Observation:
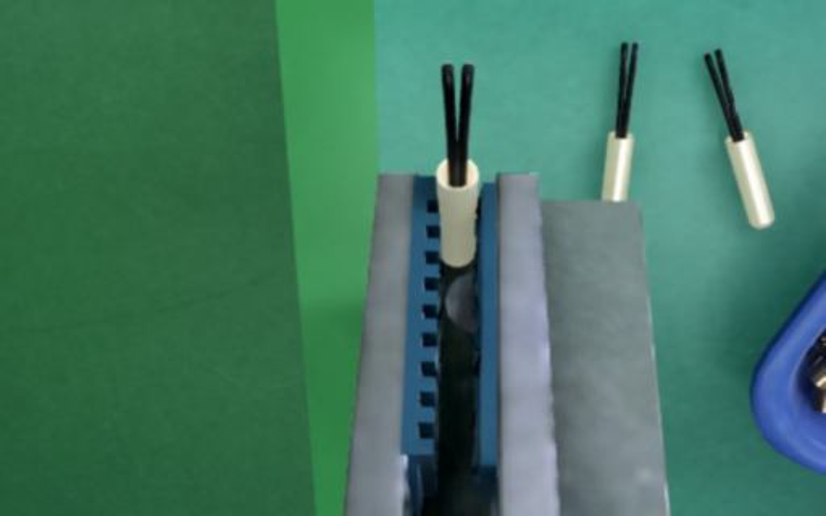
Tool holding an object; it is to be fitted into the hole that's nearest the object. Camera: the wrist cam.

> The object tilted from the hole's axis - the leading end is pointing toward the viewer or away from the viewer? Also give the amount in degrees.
Toward, 0.6°

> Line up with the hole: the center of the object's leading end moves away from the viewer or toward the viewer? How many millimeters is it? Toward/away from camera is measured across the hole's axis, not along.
Toward, 2.0 mm

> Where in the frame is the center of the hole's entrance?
[478, 302]

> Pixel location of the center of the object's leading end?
[457, 254]

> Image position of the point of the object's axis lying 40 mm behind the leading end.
[457, 90]

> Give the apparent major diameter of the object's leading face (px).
36 px

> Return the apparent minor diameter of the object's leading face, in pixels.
30 px

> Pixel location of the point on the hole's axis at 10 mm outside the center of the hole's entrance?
[480, 275]

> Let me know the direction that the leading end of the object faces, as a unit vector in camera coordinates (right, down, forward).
[0.04, 0.49, 0.87]

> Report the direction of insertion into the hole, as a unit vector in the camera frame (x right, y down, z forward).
[0.03, 0.48, 0.88]

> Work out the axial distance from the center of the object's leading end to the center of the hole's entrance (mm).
12.7 mm

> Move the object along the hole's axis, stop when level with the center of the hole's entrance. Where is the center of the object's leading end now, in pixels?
[456, 290]

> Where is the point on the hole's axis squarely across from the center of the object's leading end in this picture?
[480, 267]
